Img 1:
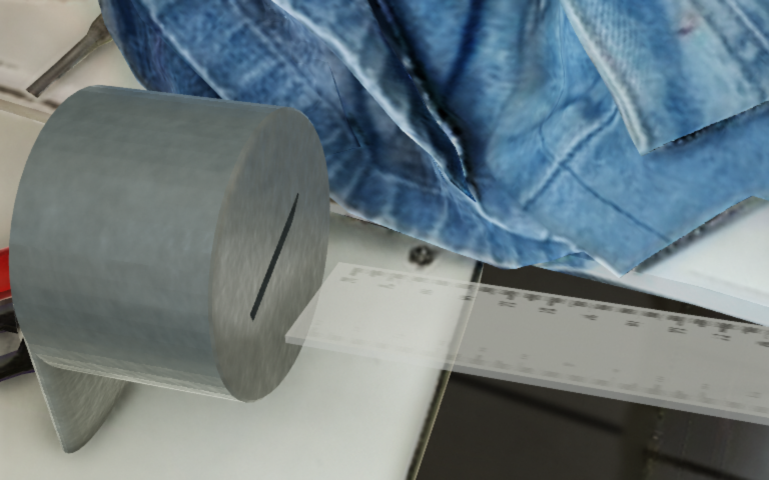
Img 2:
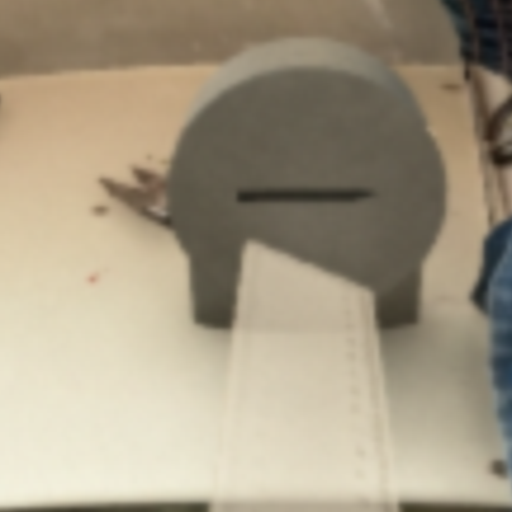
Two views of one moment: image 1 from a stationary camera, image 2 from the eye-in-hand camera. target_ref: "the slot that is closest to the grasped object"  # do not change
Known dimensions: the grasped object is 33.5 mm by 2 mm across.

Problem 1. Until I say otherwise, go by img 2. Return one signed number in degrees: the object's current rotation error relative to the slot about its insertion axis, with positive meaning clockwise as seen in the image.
25
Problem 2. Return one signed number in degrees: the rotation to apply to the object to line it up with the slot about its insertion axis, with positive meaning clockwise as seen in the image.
-25
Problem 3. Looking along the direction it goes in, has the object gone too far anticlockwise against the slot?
No
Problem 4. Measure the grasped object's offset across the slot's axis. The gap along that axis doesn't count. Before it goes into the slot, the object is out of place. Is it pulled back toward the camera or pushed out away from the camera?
Pushed out
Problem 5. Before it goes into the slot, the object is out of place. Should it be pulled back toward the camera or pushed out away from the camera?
Pulled back
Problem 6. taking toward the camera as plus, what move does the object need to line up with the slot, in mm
+18.6 mm
